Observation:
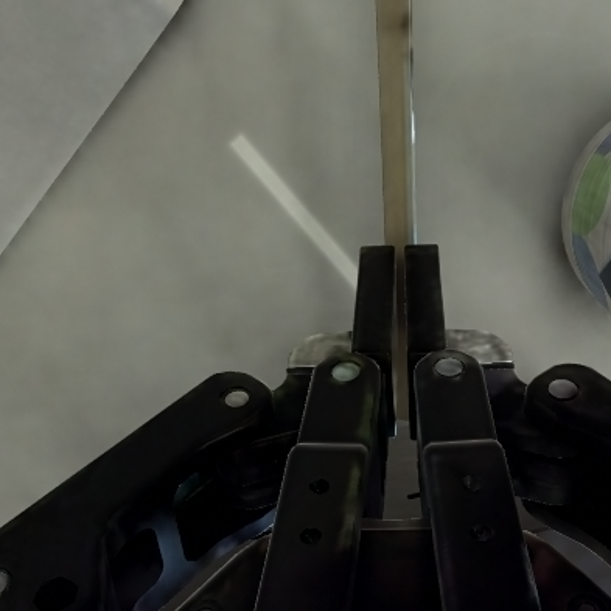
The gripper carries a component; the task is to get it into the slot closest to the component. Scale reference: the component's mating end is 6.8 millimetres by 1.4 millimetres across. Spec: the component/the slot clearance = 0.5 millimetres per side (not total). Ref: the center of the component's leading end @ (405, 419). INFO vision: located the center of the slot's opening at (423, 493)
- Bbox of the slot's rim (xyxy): [406, 487, 440, 499]
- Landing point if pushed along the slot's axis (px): (419, 490)
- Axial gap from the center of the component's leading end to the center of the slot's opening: 18 mm
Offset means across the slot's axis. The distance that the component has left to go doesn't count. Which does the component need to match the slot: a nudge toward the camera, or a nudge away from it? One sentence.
It needs a nudge toward the camera.
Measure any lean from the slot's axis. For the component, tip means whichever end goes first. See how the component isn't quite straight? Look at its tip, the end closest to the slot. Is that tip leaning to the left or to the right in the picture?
Left
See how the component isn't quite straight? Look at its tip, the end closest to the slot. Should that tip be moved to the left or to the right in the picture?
Right
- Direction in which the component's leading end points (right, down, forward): [0.04, 0.92, 0.39]
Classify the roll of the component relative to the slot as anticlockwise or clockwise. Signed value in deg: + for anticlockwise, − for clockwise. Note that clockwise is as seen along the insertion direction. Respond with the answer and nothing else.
-32
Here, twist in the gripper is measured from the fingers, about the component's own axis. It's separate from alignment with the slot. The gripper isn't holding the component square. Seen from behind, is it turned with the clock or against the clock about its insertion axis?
It's turned with the clock.
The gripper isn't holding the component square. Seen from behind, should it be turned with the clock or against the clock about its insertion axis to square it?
It should be turned against the clock.
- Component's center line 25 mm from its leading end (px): (403, 317)
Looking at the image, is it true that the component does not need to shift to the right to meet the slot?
No
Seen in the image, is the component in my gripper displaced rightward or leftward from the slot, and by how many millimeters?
Leftward, 1 mm
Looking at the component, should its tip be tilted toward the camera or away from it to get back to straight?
toward
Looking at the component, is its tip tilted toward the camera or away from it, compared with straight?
away
